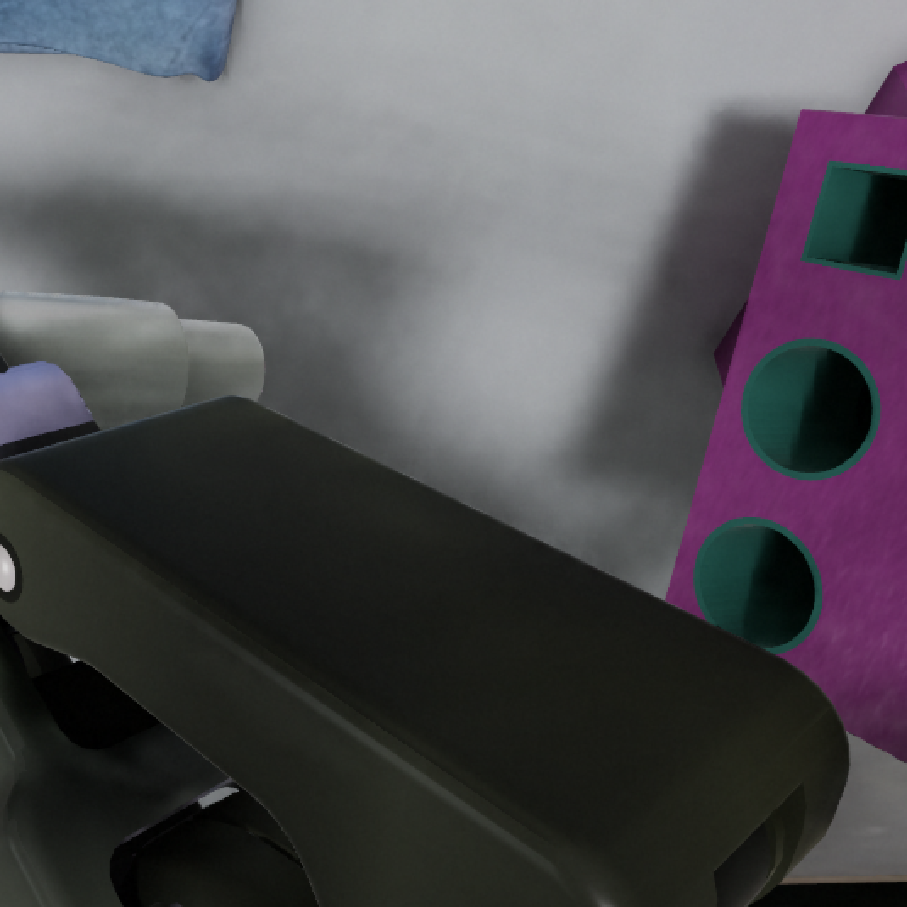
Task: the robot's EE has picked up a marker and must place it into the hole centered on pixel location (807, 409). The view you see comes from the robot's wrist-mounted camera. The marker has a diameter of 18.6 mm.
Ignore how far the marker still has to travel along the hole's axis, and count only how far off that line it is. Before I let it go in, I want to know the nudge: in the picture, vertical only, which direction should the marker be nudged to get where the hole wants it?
Down
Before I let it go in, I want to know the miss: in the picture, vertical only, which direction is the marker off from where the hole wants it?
Up
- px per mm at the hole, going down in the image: 5.6
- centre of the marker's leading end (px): (241, 370)
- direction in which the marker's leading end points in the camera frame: [0.88, 0.01, 0.48]
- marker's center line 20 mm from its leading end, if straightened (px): (117, 367)
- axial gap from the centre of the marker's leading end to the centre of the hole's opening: 0.113 m
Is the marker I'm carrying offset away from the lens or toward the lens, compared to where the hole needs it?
It's offset away from the lens.
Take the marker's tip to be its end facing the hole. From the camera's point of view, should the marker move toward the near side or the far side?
Toward the near side.
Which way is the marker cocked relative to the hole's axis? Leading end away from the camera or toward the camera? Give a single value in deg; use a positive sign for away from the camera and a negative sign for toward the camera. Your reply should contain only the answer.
-1
